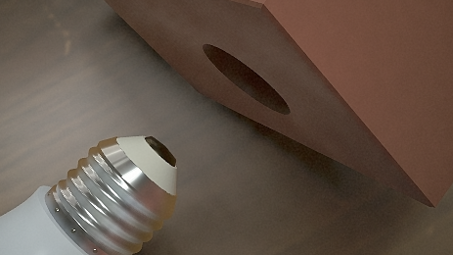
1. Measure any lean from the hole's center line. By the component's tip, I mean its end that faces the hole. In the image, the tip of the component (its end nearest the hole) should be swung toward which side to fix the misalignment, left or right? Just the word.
left

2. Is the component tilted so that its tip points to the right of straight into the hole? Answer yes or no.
yes

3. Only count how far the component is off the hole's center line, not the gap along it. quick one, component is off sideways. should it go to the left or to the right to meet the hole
to the right

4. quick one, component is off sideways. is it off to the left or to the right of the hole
to the left

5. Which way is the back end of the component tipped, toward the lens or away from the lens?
Away from the lens

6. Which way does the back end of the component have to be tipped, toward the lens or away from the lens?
Toward the lens

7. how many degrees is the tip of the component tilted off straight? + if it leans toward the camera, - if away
+10°
